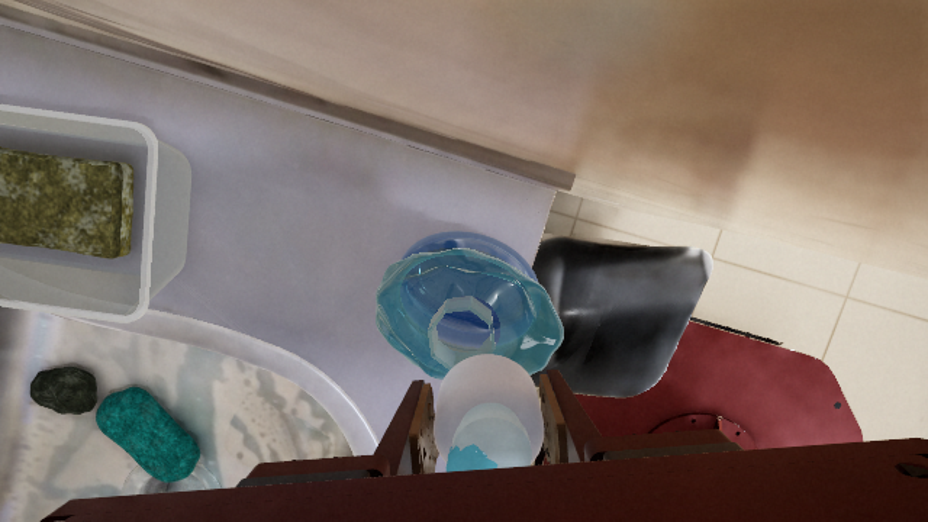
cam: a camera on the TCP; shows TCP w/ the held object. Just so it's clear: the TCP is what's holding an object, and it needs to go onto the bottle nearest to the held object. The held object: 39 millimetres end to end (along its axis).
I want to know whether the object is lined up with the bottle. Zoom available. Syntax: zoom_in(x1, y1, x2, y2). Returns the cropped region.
zoom_in(320, 252, 590, 522)
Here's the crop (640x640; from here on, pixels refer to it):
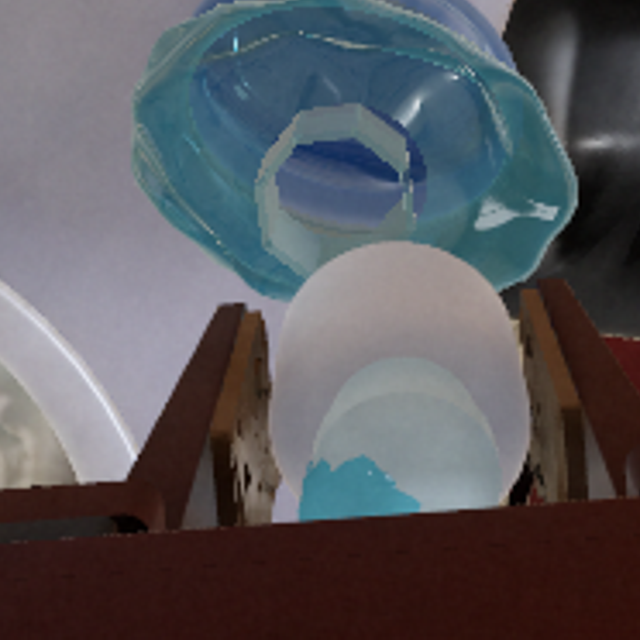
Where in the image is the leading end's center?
x=396, y=355
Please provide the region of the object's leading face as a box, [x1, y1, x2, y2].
[279, 242, 515, 466]
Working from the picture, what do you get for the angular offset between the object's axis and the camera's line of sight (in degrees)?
22.8
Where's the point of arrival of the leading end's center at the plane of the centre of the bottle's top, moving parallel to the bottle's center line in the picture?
x=394, y=272
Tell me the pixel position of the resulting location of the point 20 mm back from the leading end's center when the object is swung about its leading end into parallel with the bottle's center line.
x=398, y=419
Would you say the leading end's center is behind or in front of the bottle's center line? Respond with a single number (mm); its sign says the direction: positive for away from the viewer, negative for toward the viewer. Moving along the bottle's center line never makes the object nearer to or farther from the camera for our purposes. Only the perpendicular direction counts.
10
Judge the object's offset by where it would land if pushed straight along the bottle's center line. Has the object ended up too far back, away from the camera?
Yes
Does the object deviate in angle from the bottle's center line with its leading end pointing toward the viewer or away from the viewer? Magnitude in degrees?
1.7° toward
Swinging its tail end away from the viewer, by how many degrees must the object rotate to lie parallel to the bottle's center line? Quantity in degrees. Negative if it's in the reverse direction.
-1.7
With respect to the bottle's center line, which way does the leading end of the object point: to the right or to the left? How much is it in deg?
0.4° left
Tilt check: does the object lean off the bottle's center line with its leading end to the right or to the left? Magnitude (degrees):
0.4° left
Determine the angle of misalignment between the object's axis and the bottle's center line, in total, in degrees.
1.8
